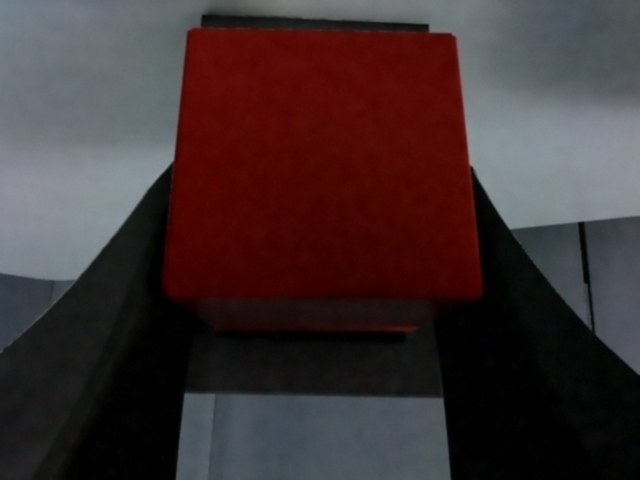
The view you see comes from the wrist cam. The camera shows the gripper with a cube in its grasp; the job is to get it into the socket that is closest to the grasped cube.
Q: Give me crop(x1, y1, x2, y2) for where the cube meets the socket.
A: crop(160, 80, 470, 390)
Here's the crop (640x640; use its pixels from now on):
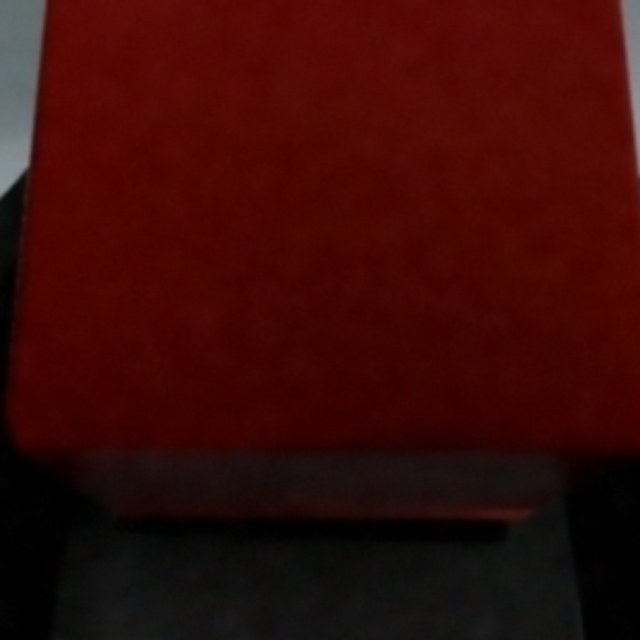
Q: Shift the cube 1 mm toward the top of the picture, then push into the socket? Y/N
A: No. That move goes the wrong way. Tilt the cube's rear end 4° toward the bottom of the picture, pivoting on its leading end. Shift the cube 1 mm toward the bottom of the picture. Then push it straight in.
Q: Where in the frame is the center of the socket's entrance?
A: [315, 344]
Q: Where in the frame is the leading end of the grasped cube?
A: [321, 323]
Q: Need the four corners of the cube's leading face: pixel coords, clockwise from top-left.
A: [138, 147], [503, 151], [525, 520], [115, 519]
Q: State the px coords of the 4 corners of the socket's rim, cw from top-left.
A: [139, 161], [499, 173], [507, 542], [112, 533]
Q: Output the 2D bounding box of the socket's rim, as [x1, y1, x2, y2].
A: [112, 161, 507, 542]
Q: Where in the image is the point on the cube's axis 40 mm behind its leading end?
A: [330, 188]
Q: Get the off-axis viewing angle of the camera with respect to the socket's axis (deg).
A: 13°
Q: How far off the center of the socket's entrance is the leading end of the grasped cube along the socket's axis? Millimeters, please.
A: Can't tell exactly when looking along the axis: roughly 0 to 12 mm. A side view would settle it.
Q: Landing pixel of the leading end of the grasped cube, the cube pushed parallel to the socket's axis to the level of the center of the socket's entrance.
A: [320, 339]
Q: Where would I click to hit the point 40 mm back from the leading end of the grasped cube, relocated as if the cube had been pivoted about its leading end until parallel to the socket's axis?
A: [333, 215]
